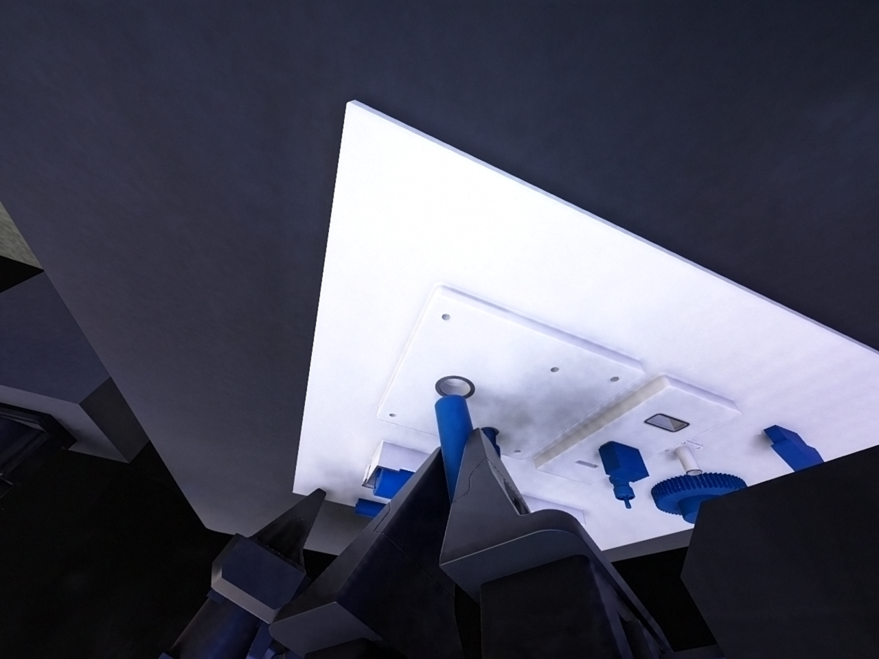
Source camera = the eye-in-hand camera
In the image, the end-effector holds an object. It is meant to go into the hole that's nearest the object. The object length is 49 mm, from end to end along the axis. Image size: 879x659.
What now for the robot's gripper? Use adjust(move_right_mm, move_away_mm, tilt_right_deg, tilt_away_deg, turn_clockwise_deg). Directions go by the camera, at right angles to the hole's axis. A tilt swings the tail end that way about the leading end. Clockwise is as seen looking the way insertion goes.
adjust(1.8, 7.0, -14, 1, 0)

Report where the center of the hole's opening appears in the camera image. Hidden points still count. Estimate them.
(454, 388)

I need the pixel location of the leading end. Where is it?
(450, 403)

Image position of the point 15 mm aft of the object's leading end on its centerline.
(456, 430)

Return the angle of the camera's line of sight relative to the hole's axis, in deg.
53.5°

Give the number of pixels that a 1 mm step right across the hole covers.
1.8

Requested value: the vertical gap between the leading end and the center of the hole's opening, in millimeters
14.6 mm

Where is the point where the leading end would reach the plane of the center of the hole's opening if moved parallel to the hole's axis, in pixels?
(452, 380)

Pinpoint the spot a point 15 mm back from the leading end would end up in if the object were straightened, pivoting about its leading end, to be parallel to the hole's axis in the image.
(448, 431)

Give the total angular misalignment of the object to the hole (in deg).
14.0°
